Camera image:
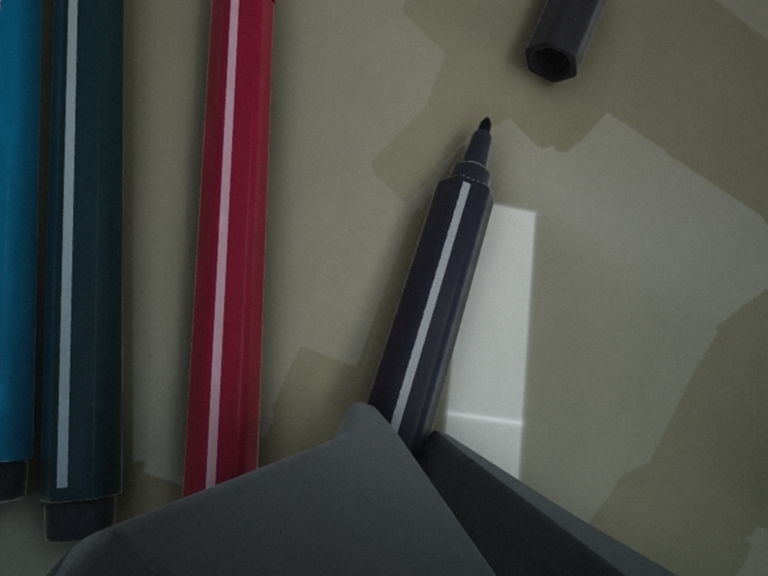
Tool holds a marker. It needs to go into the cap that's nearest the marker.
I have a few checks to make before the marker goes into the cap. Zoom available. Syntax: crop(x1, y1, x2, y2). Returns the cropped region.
crop(400, 20, 700, 320)
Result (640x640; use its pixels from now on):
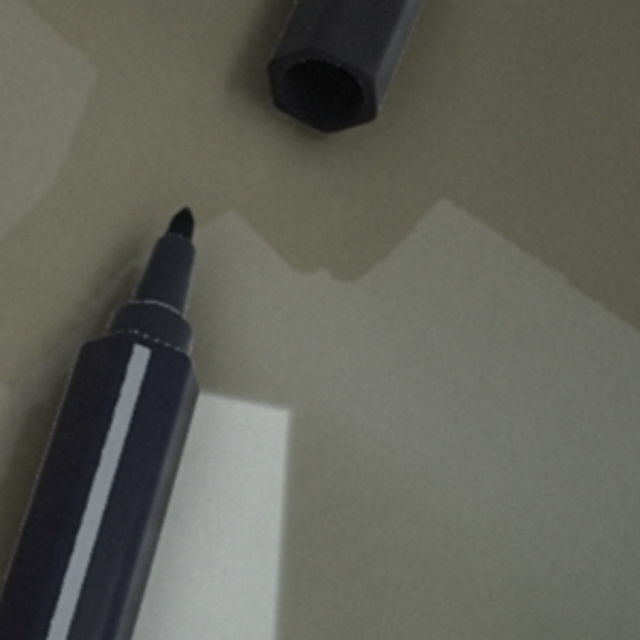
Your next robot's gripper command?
Tilt the marker's back end 6° to the left and 5° further from the camera, pivoting on its leading end. Move the marker 7 mm to the right and 2 mm further from the camera. Then push it straight in.
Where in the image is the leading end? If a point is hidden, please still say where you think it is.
[187, 207]
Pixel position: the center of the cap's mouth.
[321, 93]
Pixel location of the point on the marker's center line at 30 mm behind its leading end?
[103, 491]
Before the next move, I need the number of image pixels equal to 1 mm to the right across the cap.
10.6
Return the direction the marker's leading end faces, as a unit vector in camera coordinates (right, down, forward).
[0.29, -0.88, 0.38]
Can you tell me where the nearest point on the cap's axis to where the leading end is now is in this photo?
[256, 247]
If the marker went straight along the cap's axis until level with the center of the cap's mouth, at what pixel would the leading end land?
[255, 53]
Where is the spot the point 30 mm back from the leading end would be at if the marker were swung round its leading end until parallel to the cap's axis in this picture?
[61, 490]
